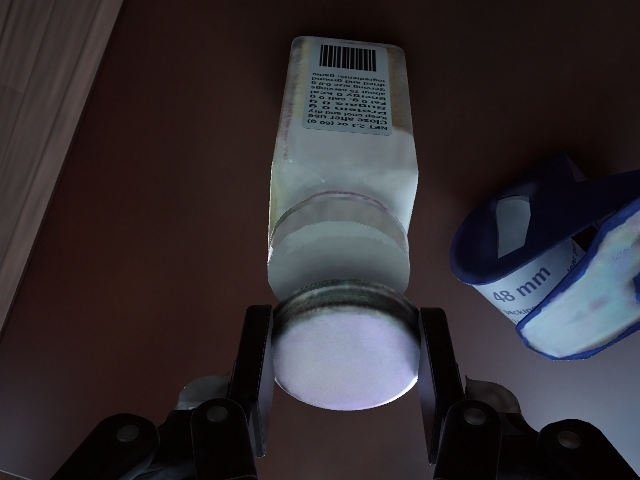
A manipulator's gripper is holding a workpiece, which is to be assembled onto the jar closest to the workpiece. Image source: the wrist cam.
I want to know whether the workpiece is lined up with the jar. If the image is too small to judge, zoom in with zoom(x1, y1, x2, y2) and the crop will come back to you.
zoom(160, 160, 450, 450)
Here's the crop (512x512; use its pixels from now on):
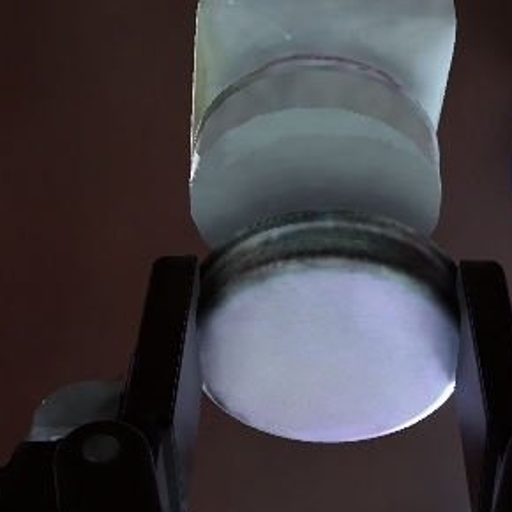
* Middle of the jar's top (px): x=314, y=205
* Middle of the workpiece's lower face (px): x=328, y=308
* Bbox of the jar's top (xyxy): [189, 106, 442, 291]
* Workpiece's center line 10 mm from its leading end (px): x=327, y=356
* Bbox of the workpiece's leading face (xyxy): [188, 207, 468, 395]
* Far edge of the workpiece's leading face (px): x=326, y=397
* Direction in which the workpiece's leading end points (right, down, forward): [0.03, -0.64, 0.77]

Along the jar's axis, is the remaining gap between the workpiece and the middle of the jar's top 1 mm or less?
No
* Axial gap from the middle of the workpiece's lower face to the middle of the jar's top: 4.7 mm
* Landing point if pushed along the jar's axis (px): x=328, y=286
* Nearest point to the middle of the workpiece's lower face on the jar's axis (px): x=314, y=226

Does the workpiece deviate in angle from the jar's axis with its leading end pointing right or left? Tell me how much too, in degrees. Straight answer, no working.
0 deg

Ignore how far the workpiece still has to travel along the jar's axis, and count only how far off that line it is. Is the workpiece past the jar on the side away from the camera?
Yes

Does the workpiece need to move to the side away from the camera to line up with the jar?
No

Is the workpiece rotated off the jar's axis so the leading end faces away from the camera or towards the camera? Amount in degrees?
Away, 1 deg

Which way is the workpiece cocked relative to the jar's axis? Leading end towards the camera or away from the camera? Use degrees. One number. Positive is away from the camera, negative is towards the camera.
1
